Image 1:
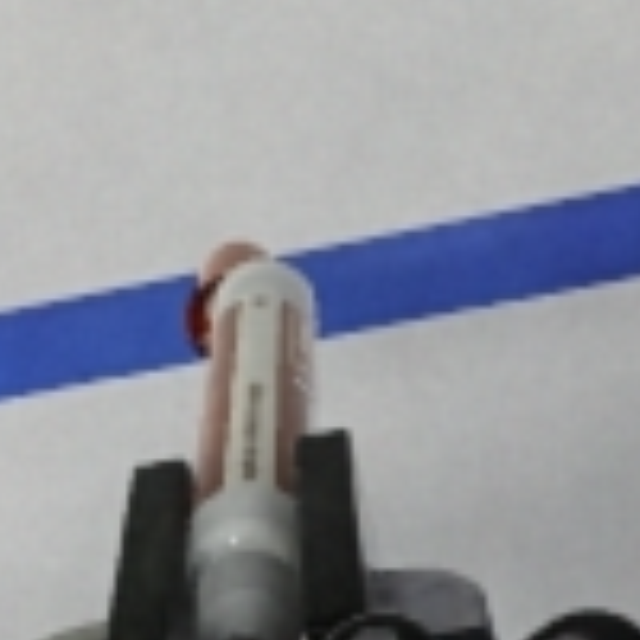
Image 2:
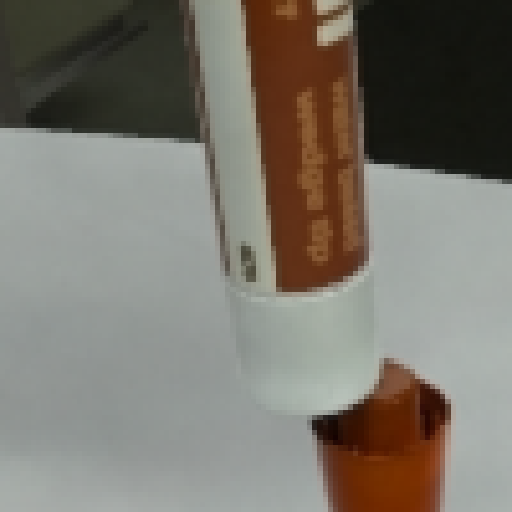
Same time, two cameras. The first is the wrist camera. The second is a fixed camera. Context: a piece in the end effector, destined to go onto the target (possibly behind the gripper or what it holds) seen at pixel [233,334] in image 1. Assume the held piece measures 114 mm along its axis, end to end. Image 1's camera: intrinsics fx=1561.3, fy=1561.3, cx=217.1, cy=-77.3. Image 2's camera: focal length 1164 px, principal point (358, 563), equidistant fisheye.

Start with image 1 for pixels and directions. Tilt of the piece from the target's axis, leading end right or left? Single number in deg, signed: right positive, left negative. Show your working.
Leading end at (265, 306)
50 mm back along its center line: (258, 436)
If it were straight, that would be at (252, 437)
The difference has a component of 6.5 px right
At about 7.0 px/mm, that's 6.5 / 7.0 = 0.9 mm
Its tail end leans asin(0.9 / 50) = 1° that way, so its leading end points left
Final answer: -1
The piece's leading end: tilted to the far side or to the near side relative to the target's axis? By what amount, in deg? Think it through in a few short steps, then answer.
If it were straight, the piece would be seen about 22° from end-on
It's seen about 21° from end-on
Its tail end leans 22 - 21 = 1° to the near side, so its leading end points to the far side
Final answer: far side, 1 degree
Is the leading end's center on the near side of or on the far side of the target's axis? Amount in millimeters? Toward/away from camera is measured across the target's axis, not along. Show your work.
Image 1: leading end at (265, 306), target at (233, 334)
Image 2: leading end at (310, 375), target at (378, 379)
Let g be the gap along the axis, d the offset away from image 1's camera, and s the offset to the right in image 1
s ≈ 5.0 mm
In image 1 it looks -5.5 mm out along the axis: 0.38 g + 0.92 d - 0.02 s = -5.5
In image 2 it looks 1.0 mm out along the axis: 0.81 g + 0.43 d + 0.41 s = 1.0
Solving: g = 2.3 mm, d = -6.8 mm
Final answer: near side, 6.8 mm
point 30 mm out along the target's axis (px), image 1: (222, 408)
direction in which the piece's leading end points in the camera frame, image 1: [0.05, -0.13, 0.99]
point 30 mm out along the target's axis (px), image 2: (366, 164)
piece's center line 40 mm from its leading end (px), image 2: (275, 71)
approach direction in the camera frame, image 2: [0.05, 0.70, 0.71]
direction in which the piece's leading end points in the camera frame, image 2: [0.07, 0.71, 0.70]
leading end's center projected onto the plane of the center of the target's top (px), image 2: (312, 390)
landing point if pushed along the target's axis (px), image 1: (265, 301)
